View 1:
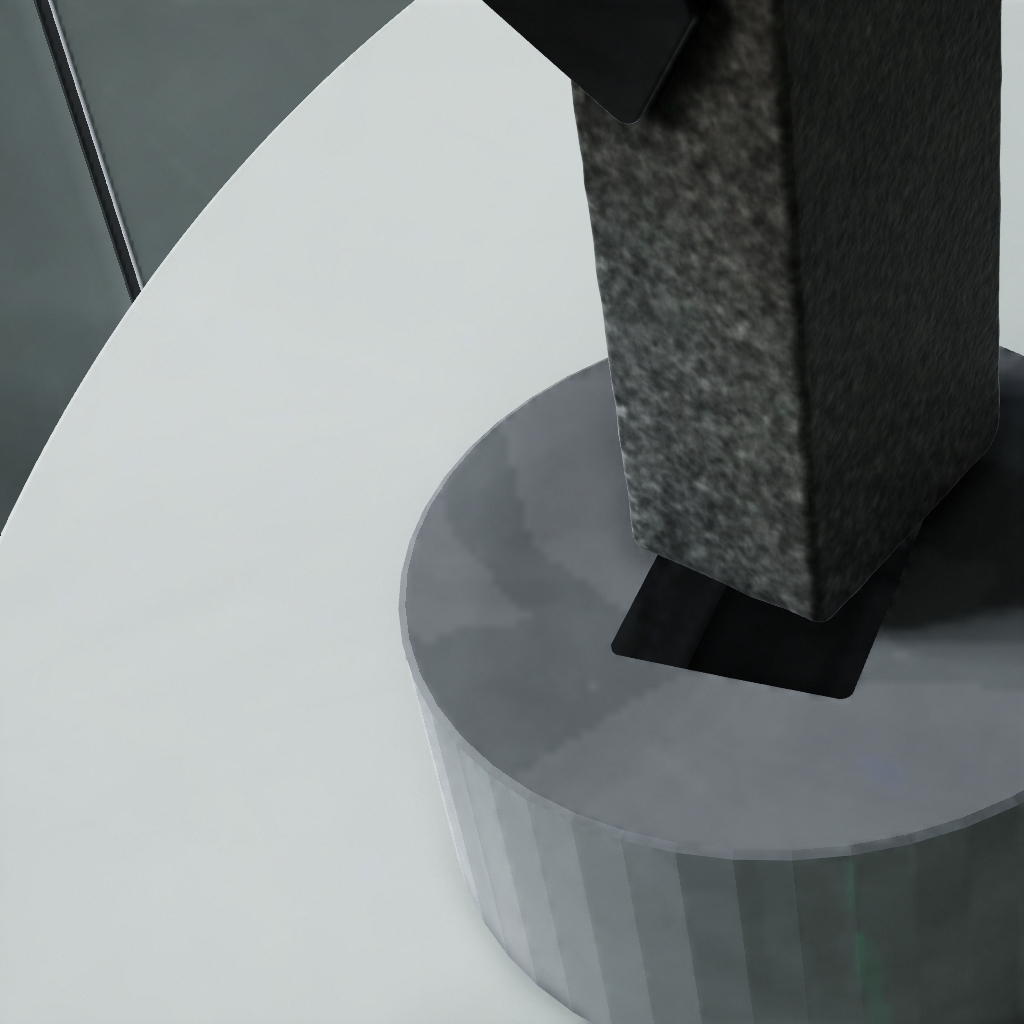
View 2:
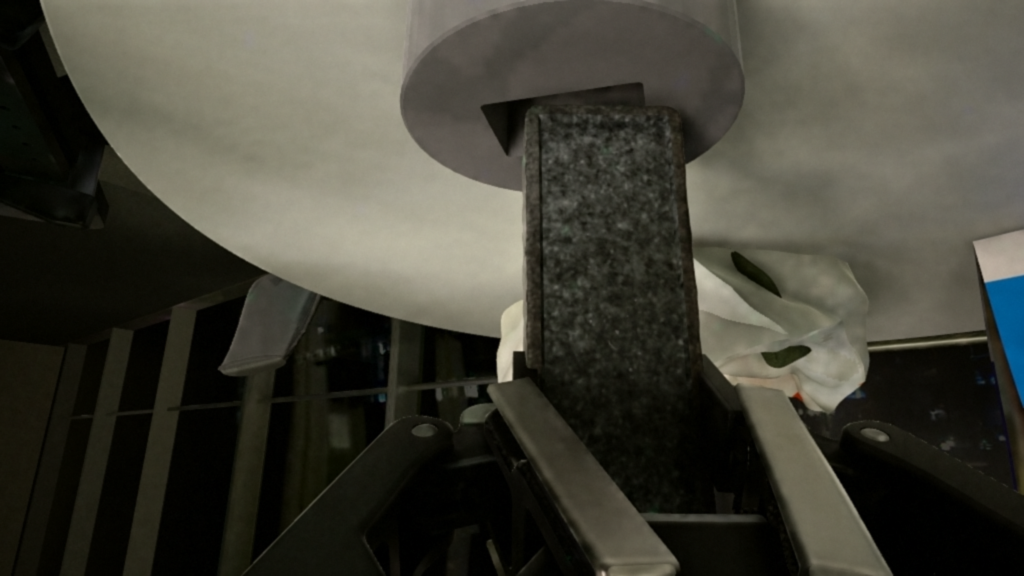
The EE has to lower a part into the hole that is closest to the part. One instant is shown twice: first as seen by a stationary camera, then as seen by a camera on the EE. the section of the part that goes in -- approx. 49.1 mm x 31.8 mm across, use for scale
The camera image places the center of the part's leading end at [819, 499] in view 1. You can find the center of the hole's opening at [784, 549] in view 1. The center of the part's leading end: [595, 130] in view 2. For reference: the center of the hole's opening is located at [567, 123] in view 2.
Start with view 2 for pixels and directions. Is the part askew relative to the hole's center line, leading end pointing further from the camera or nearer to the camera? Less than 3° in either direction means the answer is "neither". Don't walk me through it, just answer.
neither
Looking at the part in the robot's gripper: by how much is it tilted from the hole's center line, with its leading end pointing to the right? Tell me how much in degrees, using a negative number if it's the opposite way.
-1
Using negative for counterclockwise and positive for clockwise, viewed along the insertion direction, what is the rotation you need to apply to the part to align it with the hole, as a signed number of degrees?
-16°
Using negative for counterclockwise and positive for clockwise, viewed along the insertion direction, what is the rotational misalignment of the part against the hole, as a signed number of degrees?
+16°
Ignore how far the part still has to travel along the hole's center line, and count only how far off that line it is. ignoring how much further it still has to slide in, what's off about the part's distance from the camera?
it's too far
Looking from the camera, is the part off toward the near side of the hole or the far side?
Far side
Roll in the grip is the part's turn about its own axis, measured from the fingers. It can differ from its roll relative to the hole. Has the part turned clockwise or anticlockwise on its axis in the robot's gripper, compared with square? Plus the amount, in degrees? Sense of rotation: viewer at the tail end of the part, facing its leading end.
0°
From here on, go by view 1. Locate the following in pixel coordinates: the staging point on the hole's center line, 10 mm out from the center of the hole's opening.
[779, 496]
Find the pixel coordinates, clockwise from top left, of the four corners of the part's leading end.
[637, 553], [814, 382], [996, 446], [824, 633]
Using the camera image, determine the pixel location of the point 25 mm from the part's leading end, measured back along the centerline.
[810, 361]
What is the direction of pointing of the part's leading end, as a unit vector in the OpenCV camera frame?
[0.14, 0.75, 0.64]
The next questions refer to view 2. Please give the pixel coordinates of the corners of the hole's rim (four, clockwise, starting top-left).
[478, 105], [643, 80], [648, 140], [507, 157]
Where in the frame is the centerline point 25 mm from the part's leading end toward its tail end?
[598, 197]
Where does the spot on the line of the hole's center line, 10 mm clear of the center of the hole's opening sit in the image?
[567, 150]
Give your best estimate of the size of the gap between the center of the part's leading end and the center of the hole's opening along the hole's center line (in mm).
2.2
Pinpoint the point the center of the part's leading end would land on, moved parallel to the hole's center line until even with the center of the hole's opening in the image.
[595, 124]
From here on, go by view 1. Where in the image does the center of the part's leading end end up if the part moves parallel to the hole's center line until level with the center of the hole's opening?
[820, 511]
